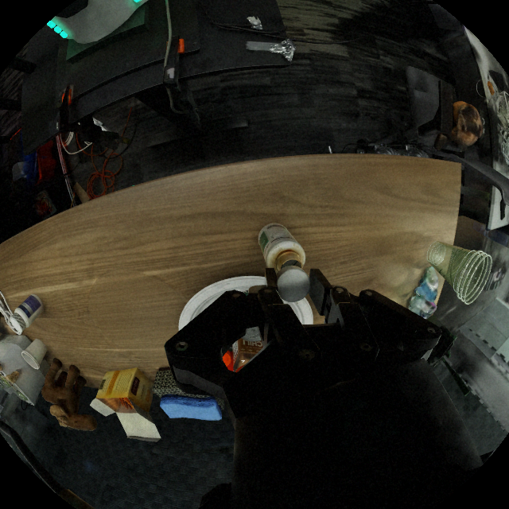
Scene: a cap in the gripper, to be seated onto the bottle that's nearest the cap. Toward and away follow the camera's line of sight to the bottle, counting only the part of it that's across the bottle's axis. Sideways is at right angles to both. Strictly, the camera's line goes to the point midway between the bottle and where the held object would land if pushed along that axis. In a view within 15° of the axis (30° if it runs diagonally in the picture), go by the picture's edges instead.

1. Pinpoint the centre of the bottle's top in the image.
(291,269)

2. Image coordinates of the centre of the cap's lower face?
(290,282)

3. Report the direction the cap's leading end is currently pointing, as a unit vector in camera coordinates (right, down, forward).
[-0.03, -0.15, 0.99]

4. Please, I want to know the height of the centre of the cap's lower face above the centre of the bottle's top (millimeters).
32 mm

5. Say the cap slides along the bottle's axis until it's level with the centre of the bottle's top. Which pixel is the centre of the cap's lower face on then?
(282,265)

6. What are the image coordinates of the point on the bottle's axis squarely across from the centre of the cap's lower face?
(301,286)

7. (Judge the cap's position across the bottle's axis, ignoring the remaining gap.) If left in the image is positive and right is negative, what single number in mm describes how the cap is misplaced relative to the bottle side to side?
+6 mm

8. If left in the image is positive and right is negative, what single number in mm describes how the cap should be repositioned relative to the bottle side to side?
-6 mm

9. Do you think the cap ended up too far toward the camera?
Yes

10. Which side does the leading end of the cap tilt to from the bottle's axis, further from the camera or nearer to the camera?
Further

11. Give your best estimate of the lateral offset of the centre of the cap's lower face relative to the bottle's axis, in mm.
11 mm
